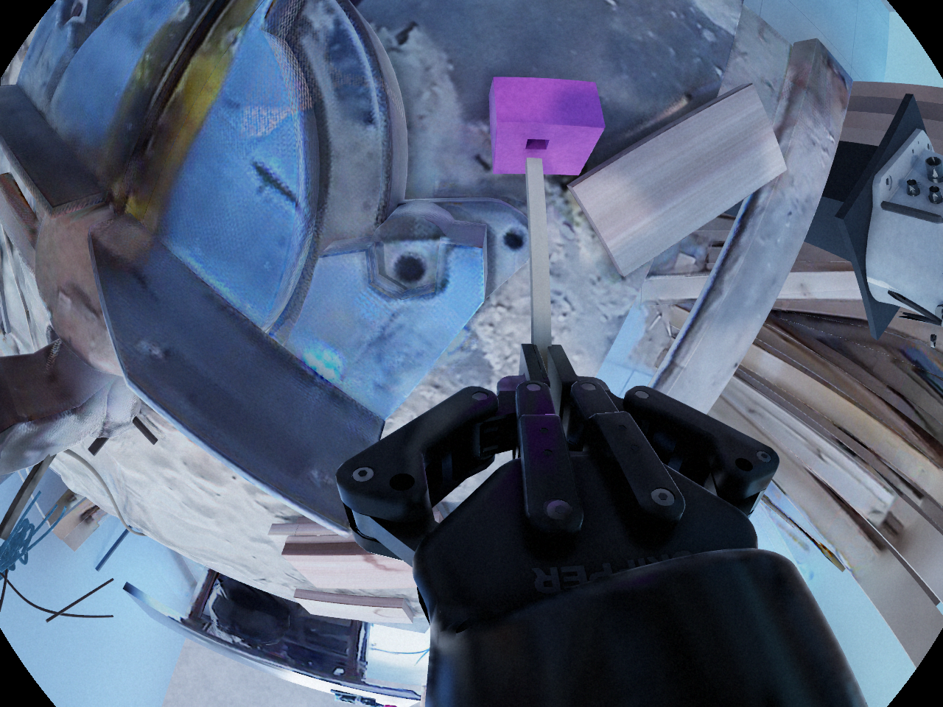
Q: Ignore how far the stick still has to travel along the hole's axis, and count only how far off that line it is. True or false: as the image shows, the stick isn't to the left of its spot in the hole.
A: False

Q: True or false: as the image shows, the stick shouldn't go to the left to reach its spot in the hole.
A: True

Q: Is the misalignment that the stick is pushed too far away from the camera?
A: Yes

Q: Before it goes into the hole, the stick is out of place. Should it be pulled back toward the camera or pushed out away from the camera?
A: Pulled back

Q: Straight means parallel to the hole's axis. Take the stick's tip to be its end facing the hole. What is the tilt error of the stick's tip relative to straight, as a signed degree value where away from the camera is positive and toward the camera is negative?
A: +6.7°

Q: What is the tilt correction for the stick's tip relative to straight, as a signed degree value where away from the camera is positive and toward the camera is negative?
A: -6.7°

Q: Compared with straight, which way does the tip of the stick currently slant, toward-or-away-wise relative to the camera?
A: Away from the camera
